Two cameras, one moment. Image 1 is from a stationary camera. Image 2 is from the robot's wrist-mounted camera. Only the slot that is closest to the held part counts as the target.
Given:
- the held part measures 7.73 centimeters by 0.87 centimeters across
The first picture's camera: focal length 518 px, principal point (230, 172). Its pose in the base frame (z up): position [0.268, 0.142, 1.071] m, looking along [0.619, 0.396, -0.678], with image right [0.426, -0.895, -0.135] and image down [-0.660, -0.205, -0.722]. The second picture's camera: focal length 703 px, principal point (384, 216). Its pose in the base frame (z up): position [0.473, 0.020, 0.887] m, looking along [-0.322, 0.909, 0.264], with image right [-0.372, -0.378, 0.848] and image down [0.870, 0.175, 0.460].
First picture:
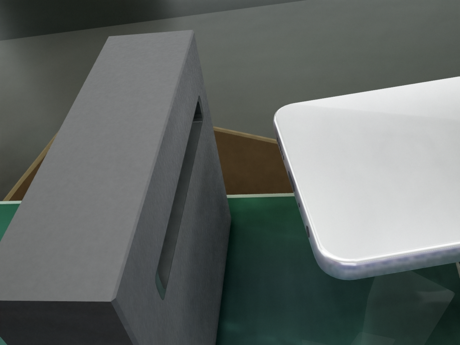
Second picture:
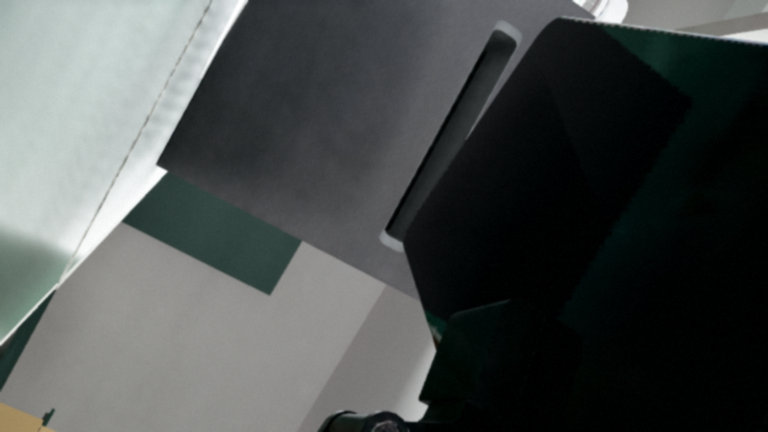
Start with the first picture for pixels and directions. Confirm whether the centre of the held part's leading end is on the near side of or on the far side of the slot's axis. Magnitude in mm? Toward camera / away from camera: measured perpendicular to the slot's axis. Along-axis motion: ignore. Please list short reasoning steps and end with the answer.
The first picture: leading end at (291, 182), slot at (184, 181)
The second picture: leading end at (483, 137), slot at (451, 136)
Let g be the gap along the axis, d the offset away from the first picture's camera, and s the offset downward in the first picture
s ≈ 1.2 mm
In the first picture it looks 34.0 mm out along the axis: 0.97 g + 0.25 d = 34.0
In the second picture it looks 9.2 mm out along the axis: 0.32 g - 0.89 d - 0.33 s = 9.2
Solving: g = 34.6 mm, d = 1.7 mm
Final answer: 1.7 mm to the far side
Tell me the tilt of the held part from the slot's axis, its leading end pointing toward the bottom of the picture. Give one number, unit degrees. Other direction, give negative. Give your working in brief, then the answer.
Leading end at (291, 182)
30 mm back along its center line: (382, 166)
If it were straight, that would be at (388, 179)
The difference has a component of 12.8 px toward the top of the picture
At about 3.17 px/mm, that's 12.8 / 3.17 = 4.0 mm
Its back end leans asin(4.0 / 30) = 8° that way, so its leading end points toward the bottom of the picture
Final answer: 8
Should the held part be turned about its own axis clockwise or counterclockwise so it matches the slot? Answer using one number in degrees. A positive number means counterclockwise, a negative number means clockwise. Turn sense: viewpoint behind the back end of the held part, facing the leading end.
2
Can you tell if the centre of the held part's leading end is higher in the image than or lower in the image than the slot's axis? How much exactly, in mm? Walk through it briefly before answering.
Leading end at (291, 182), slot at (184, 181)
Gap along the axis ≈ 34.7 mm
Pushed straight in, it lands at (185, 185)
Its miss has a component of 3.7 px toward the bottom of the picture
Scale that way ≈ 3.04 px/mm
Offset = 3.7 / 3.04 = 1.2 mm
Final answer: 1.2 mm lower
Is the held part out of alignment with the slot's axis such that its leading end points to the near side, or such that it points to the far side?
near side
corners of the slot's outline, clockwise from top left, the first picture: (198, 98), (202, 119), (165, 292), (156, 271)
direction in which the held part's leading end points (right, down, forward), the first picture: [-0.99, 0.16, -0.03]
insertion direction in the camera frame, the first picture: [-0.99, 0.03, 0.16]
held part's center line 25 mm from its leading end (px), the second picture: (504, 157)
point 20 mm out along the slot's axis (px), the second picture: (472, 138)
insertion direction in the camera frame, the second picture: [-0.23, -0.13, 0.96]
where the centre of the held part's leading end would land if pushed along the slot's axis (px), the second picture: (445, 134)
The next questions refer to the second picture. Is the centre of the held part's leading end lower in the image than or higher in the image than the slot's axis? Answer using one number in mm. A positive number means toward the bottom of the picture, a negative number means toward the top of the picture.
-0.5
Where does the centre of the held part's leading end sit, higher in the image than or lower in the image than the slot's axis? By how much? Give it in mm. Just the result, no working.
0.5 mm higher
